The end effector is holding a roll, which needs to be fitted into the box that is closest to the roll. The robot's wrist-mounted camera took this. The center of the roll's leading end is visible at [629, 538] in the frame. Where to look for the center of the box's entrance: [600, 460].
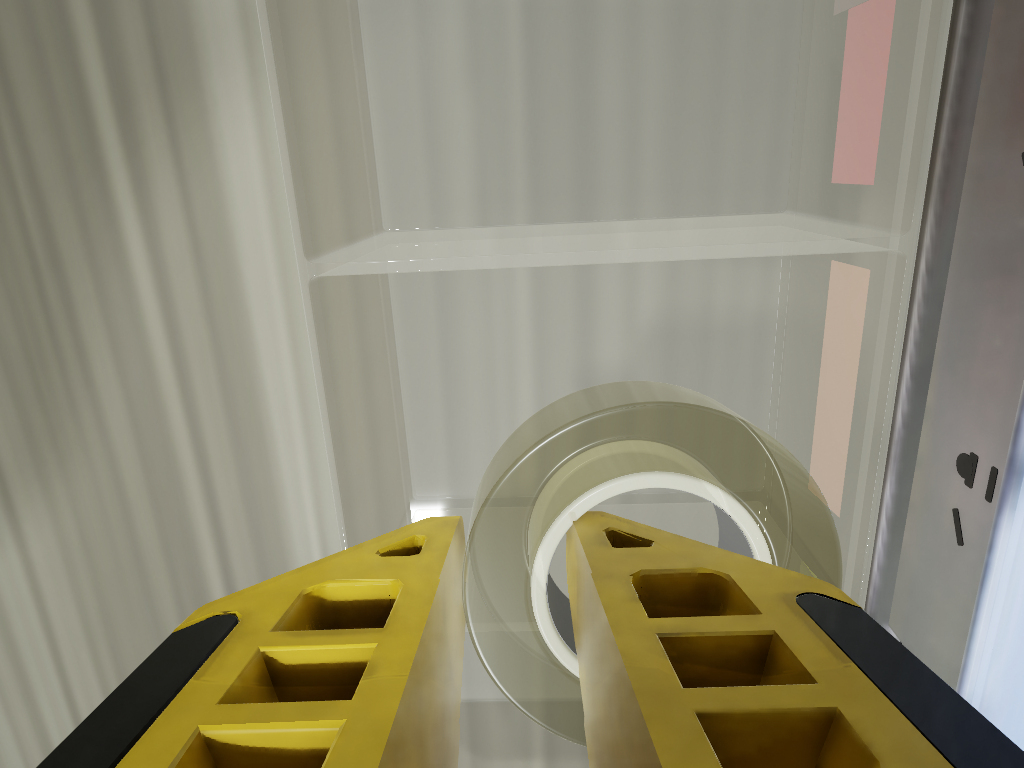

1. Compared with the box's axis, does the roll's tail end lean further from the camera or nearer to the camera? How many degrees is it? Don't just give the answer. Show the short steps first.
Leading end at [629, 538]
10 mm back along its center line: [642, 565]
If it were straight, that would be at [638, 573]
The difference has a component of 7.3 px nearer to the camera
At about 5.65 px/mm, that's 7.3 / 5.65 = 1.3 mm
Its tail end leans asin(1.3 / 10) = 7° that way, so its leading end points further from the camera
Answer: nearer, 7 degrees

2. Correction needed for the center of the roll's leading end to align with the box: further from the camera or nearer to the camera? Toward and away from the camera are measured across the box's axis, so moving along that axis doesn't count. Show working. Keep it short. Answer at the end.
Leading end at [629, 538], box at [600, 460]
Gap along the axis ≈ 7.5 mm
Pushed straight in, it lands at [624, 515]
Its miss has a component of 58.6 px further from the camera
Scale that way ≈ 5.12 px/mm
Offset = 58.6 / 5.12 = 11.4 mm
Answer: nearer

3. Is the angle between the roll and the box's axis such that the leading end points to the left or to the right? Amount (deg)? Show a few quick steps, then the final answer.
Leading end at [629, 538]
10 mm back along its center line: [642, 565]
If it were straight, that would be at [638, 573]
The difference has a component of 5.3 px to the right
At about 6.66 px/mm, that's 5.3 / 6.66 = 0.8 mm
Its tail end leans asin(0.8 / 10) = 5° that way, so its leading end points to the left
Answer: left, 5 degrees

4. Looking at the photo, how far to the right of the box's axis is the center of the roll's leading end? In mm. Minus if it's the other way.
+1.9
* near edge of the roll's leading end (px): [594, 384]
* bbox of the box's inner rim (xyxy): [305, 248, 909, 626]
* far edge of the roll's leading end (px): [662, 678]
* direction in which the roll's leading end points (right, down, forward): [0.00, -0.18, 0.98]
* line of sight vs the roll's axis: 26 degrees
